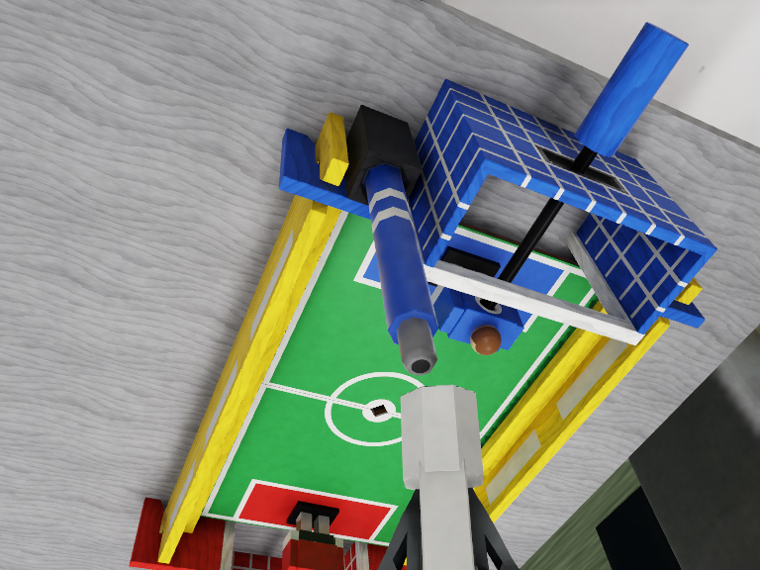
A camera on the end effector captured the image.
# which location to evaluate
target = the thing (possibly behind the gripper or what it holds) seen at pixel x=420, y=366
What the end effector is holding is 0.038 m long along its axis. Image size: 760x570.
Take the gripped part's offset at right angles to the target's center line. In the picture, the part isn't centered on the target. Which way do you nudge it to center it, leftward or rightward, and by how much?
Leftward, 2.4 mm
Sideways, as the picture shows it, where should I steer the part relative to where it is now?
Further left
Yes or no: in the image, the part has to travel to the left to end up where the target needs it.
Yes
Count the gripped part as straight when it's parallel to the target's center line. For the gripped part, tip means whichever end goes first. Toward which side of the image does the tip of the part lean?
Right
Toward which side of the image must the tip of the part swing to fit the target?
Left
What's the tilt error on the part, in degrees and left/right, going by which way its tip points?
8° right
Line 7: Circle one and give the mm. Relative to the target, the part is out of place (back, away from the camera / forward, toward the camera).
Forward, toward the camera, 1.5 mm
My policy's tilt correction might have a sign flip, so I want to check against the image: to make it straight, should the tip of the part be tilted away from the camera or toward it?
The tip should be tilted away from the camera.
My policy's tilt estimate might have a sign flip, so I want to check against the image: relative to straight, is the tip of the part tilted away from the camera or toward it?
The tip is tilted toward the camera.
